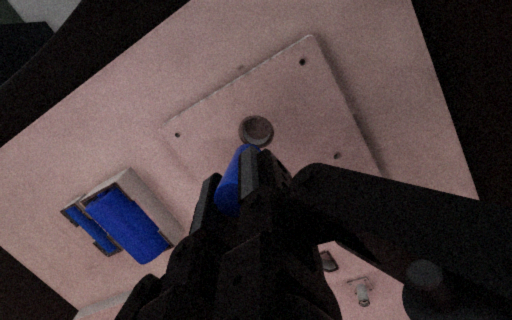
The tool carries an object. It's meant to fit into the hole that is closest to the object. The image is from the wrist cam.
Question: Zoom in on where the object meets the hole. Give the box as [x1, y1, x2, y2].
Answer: [150, 80, 330, 260]
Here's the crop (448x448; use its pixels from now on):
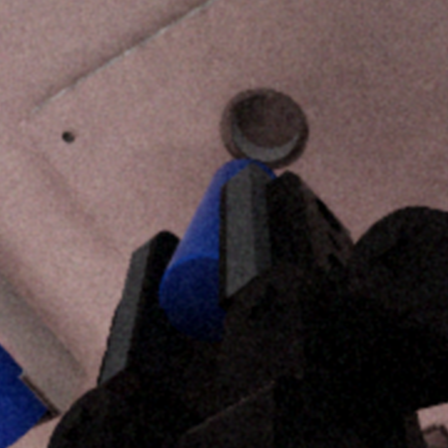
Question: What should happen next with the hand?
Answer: Tilt the object's rear end 8° further from the camera, pivoting on its leading end. Shift the object 3.3 mm nearer to the camera. Then guide it straight in.
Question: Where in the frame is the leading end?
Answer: (245, 192)
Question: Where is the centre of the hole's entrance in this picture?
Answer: (264, 131)
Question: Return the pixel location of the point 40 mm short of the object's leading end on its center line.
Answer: (217, 273)
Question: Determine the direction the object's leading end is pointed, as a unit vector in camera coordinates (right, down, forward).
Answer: [0.10, -0.35, 0.93]
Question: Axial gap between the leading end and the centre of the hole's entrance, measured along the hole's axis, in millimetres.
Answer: 26.7 mm
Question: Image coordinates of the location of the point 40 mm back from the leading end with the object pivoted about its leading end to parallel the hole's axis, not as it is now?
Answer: (212, 299)
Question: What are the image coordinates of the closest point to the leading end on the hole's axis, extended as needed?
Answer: (249, 179)
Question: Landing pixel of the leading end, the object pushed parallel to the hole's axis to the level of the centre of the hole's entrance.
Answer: (261, 143)
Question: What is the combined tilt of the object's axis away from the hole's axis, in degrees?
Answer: 8°
